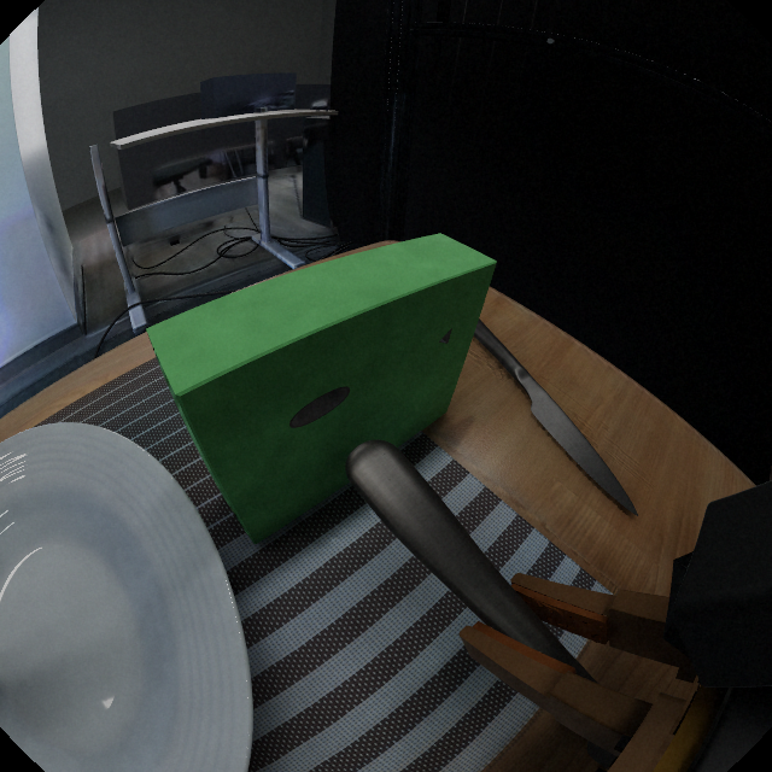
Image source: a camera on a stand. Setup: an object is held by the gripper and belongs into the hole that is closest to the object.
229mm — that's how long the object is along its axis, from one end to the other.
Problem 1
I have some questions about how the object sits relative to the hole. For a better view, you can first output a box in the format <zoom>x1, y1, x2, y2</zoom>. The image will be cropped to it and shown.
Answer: <zoom>220, 290, 580, 650</zoom>
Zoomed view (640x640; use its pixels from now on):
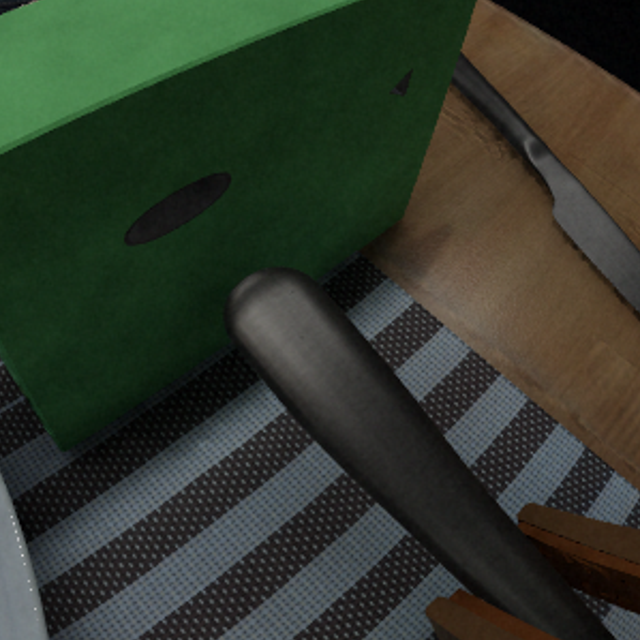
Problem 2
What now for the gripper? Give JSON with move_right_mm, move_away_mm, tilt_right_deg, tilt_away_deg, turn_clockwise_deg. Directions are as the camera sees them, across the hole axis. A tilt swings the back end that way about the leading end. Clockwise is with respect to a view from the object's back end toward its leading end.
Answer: {"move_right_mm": -0.2, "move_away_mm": -5.8, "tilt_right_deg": 6, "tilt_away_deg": -6, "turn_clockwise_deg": 0}
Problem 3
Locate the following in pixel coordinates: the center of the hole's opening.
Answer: (179, 208)
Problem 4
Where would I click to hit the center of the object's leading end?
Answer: (247, 276)
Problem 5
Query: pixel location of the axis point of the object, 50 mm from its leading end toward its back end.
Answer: (431, 494)
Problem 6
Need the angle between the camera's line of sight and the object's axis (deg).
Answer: 71.9°
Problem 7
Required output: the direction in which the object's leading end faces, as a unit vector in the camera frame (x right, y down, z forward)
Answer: [-0.62, -0.68, 0.38]
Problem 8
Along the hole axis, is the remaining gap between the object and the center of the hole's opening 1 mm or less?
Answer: no
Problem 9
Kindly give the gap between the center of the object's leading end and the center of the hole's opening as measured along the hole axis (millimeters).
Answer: 17 mm
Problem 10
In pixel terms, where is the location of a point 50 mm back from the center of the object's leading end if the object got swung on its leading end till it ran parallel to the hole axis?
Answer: (456, 475)
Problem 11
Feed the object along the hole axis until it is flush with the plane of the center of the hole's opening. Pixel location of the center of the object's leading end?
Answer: (191, 219)
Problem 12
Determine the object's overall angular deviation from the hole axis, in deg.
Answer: 8.3°
